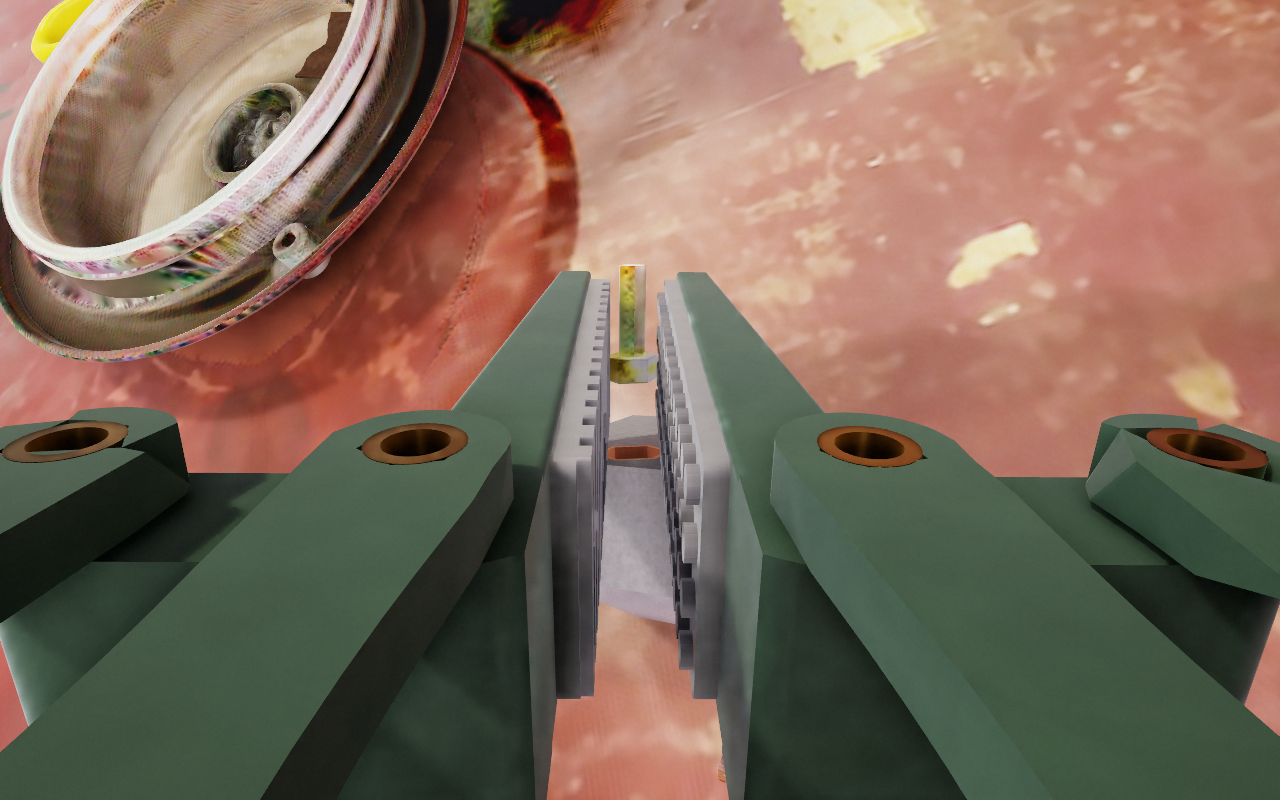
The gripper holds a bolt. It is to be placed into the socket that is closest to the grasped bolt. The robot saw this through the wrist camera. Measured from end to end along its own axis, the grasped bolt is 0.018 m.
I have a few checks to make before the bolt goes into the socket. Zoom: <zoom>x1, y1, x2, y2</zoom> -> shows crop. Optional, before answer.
<zoom>480, 240, 780, 540</zoom>
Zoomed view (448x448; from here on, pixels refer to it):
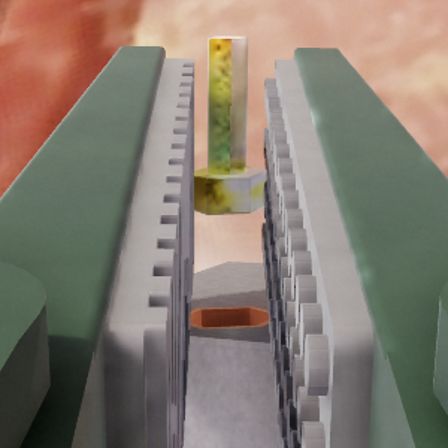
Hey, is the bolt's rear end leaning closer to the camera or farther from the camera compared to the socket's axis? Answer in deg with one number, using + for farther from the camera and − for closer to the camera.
-5
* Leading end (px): [227, 207]
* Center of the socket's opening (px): [228, 317]
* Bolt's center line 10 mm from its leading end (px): [223, 112]
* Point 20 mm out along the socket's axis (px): [220, 127]
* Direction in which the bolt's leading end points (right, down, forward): [0.03, 0.97, 0.24]
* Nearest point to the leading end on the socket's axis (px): [224, 208]
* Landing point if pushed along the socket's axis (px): [231, 315]
